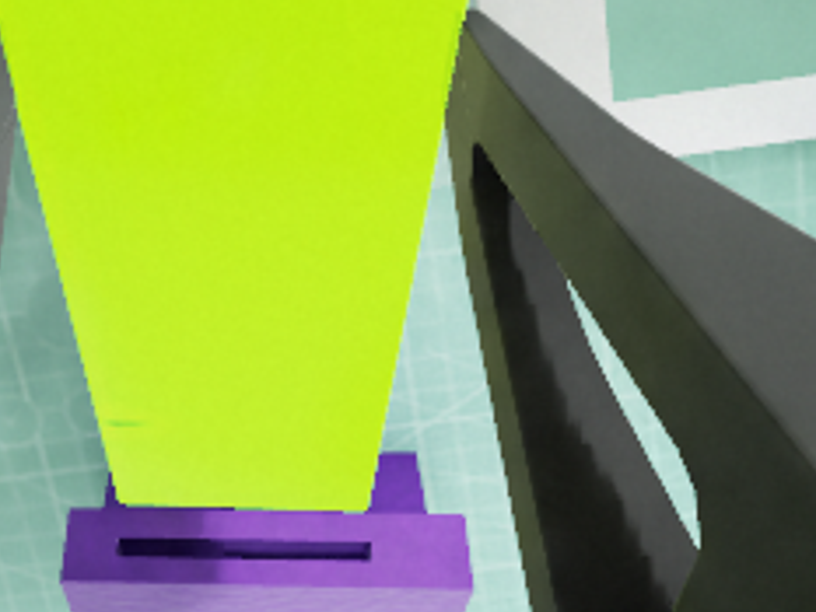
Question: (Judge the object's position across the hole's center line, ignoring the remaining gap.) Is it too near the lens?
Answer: No
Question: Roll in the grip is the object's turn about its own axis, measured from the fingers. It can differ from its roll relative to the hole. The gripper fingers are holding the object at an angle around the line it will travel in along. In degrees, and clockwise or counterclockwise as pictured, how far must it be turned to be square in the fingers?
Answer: 2 degrees, counterclockwise
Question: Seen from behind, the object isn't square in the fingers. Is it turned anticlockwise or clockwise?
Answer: clockwise
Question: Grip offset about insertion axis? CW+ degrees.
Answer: +2°
